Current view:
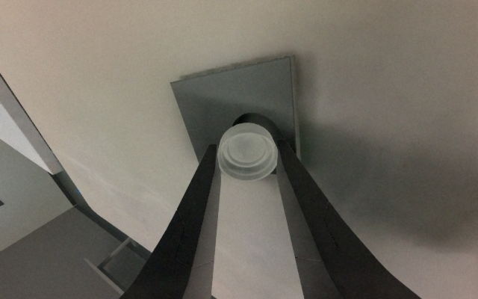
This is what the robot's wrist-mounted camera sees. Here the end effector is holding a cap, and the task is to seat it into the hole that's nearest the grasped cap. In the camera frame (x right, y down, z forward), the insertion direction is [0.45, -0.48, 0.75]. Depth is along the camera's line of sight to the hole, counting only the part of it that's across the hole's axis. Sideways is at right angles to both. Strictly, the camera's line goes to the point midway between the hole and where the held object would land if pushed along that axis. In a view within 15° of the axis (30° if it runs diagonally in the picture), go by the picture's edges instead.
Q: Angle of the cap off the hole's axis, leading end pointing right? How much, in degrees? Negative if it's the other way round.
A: -24

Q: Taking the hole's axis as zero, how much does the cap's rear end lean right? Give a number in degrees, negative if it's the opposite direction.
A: +24
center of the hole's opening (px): [254, 139]
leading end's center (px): [246, 146]
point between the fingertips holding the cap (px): [243, 146]
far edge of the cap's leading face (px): [233, 165]
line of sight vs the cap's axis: 33°
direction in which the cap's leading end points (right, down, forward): [-0.02, -0.56, 0.83]
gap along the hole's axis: 10.5 mm
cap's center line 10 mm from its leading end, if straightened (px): [238, 156]
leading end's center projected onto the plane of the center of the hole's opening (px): [253, 138]
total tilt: 28°
